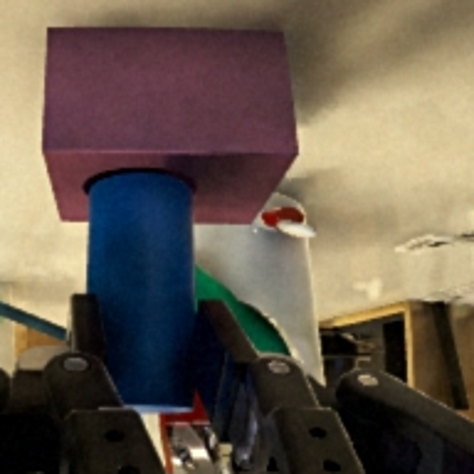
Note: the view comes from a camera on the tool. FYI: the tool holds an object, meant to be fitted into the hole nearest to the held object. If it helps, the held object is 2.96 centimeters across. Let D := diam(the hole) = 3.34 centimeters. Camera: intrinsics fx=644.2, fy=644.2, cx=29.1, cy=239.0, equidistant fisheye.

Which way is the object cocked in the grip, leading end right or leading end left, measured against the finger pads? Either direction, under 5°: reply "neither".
neither

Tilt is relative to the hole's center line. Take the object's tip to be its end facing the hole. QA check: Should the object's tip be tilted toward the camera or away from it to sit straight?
The tip should be tilted 3.6° toward the camera.

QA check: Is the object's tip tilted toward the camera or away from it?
The tip is tilted 3.6° away from the camera.

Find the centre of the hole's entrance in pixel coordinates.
(139, 188)

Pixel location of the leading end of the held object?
(140, 193)

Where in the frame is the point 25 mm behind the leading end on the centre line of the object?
(140, 278)

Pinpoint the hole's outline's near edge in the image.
(139, 167)

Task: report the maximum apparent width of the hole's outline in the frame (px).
115

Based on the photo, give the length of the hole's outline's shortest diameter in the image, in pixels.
40

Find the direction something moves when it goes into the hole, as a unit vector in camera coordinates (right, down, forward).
[0.05, -0.96, 0.26]

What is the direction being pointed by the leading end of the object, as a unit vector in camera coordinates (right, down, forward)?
[0.06, -0.94, 0.32]

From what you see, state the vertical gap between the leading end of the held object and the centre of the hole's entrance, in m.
0.0021

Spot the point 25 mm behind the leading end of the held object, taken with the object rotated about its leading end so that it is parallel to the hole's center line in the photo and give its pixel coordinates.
(140, 279)

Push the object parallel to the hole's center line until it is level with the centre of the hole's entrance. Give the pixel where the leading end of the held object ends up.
(140, 186)

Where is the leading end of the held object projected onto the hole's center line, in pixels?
(139, 195)

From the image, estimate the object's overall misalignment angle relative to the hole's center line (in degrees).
3.6
